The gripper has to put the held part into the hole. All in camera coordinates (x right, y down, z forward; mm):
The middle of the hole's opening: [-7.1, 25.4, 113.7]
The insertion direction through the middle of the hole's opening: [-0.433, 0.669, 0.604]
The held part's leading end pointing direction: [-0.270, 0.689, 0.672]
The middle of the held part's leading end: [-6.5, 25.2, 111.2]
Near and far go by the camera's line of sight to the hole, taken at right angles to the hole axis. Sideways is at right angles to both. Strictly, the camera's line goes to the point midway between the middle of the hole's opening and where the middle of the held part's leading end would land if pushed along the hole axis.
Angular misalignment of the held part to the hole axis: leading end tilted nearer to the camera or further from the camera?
further
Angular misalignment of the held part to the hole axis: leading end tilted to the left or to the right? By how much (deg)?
right, 7.8 deg
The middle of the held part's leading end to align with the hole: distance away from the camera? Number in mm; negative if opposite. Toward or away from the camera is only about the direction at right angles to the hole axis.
1.6
